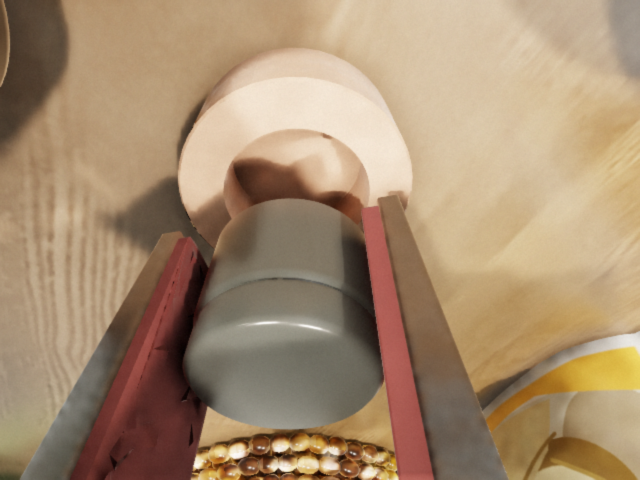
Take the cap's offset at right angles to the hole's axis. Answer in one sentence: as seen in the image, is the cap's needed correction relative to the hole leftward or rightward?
Its needed correction is rightward.

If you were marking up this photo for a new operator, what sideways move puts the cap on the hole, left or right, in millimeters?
Right, 0.8 mm

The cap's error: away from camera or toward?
Away from the camera.

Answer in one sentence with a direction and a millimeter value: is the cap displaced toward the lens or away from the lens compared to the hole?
It is displaced 3.8 mm away from the lens.

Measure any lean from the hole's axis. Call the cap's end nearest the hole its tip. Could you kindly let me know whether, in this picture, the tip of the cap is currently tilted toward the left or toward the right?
The tip is tilted toward the right.
